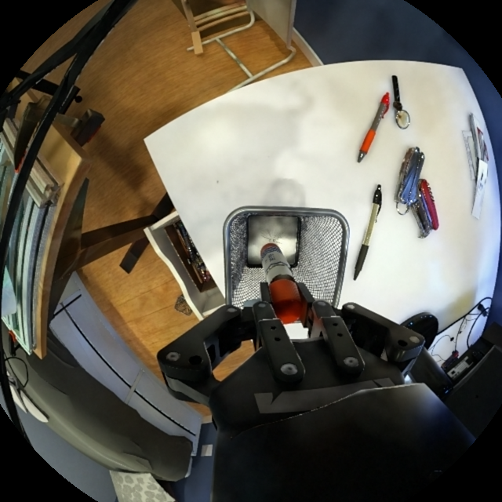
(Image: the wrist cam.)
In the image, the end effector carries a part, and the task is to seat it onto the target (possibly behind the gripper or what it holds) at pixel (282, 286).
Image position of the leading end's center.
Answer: (281, 292)
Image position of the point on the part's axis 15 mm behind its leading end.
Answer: (284, 304)
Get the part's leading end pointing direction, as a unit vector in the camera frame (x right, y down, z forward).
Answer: [-0.01, -0.44, 0.90]
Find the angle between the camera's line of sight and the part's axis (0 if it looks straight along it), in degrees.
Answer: 39
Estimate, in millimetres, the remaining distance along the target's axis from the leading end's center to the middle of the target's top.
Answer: 4.1 mm
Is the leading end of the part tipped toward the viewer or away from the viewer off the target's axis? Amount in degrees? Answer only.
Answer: 9° toward
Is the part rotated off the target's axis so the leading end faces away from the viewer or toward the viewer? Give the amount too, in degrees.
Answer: 9° toward
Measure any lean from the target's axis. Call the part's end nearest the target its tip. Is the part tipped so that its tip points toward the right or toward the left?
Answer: Its tip points toward the right.
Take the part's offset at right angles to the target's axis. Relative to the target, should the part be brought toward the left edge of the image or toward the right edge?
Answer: It should be brought toward the right edge.
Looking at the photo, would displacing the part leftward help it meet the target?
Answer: No
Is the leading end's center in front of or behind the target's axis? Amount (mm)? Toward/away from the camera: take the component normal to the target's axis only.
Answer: 3.0 mm behind
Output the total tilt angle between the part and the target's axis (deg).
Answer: 10
